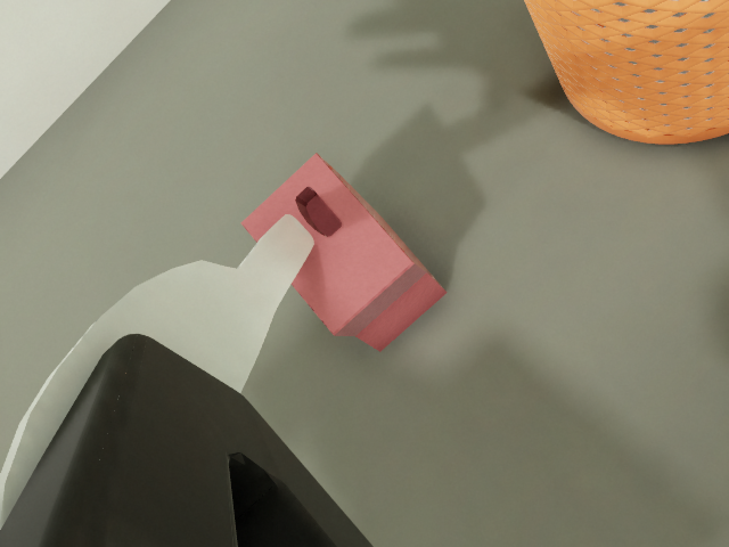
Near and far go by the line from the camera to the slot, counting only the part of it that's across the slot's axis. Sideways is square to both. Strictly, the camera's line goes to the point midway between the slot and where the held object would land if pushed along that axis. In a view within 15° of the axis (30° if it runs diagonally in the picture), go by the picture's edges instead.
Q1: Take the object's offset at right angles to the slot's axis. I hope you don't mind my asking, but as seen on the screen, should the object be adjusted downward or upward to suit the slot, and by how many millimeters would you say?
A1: Upward, 6 mm

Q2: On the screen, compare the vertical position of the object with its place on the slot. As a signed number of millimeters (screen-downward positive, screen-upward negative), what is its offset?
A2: +6 mm

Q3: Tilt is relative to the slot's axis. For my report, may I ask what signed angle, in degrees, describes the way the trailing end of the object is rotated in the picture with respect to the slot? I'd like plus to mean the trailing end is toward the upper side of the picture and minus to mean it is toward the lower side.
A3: -7°

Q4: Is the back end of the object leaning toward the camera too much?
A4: Yes

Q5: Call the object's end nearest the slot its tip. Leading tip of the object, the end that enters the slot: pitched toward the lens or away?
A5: Away
